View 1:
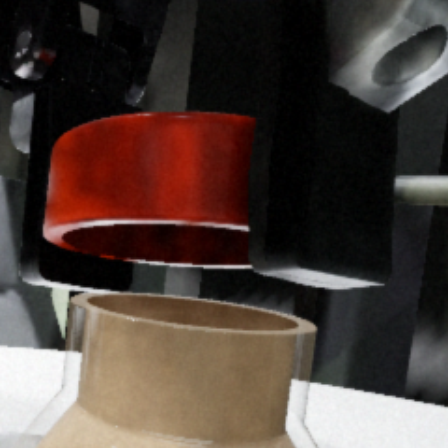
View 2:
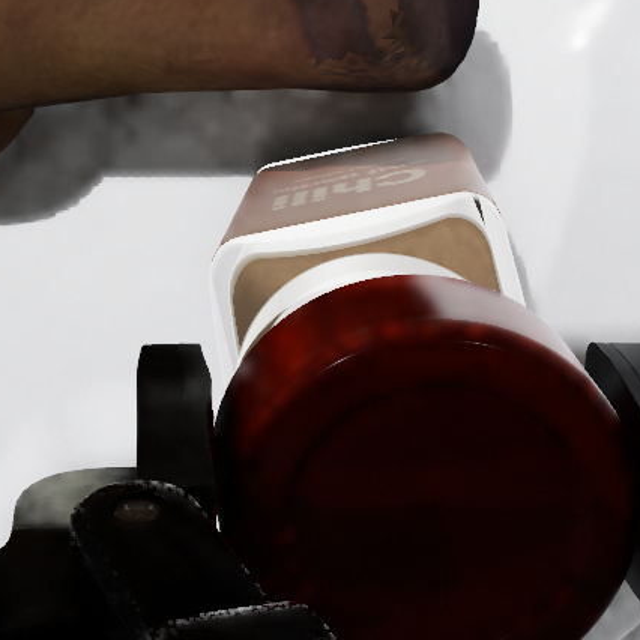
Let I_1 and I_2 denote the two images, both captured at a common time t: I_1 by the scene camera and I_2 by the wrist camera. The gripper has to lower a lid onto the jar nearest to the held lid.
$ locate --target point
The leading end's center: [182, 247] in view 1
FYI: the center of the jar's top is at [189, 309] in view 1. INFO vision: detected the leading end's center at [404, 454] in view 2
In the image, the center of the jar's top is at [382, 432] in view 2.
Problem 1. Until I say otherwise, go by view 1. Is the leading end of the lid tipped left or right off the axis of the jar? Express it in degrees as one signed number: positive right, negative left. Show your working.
Leading end at [182, 247]
10 mm back along its center line: [186, 185]
If it were straight, that would be at [189, 184]
The difference has a component of 2.7 px left
At about 6.4 px/mm, that's 2.7 / 6.4 = 0.4 mm
Its tail end leans asin(0.4 / 10) = 2° that way, so its leading end points right
Answer: +2
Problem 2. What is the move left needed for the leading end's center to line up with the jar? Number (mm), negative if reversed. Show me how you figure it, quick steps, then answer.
Leading end at [182, 247], jar at [189, 309]
Gap along the axis ≈ 9.6 mm
Pushed straight on, it lands at [175, 307]
Its miss has a component of 14.8 px left
Scale that way ≈ 6.39 px/mm
Offset = 14.8 / 6.39 = 2.3 mm
Answer: -2.3
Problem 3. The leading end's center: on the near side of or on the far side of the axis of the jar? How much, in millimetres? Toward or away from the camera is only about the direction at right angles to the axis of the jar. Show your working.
View 1: leading end at [182, 247], jar at [189, 309]
View 2: leading end at [404, 454], jar at [382, 432]
Let g be the gap along the axis, d the offset away from view 1's camera, and s the offset to the right in view 1
s ≈ -2.3 mm
In view 1 it looks 9.6 mm out along the axis: 0.99 g + 0.13 d = 9.6
In view 2 it looks 2.4 mm across the axis (right is positive): 0.68 d - 0.74 s = 2.4
Solving: g = 9.6 mm, d = 1.0 mm
Answer: Far side, 1.0 mm
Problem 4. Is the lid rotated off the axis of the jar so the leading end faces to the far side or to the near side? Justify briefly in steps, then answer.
If it were straight, the lid would be seen about 87° from end-on
It's seen about 99° from end-on
Its tail end leans 99 - 87 = 12° to the far side, so its leading end points to the near side
Answer: Near side
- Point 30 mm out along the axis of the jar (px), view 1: [211, 117]
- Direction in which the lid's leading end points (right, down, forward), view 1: [-0.09, 0.99, -0.11]
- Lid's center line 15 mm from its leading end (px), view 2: [432, 523]
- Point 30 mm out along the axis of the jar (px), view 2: [384, 533]
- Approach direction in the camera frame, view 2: [0.19, -0.07, 0.98]
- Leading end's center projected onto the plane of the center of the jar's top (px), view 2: [402, 426]
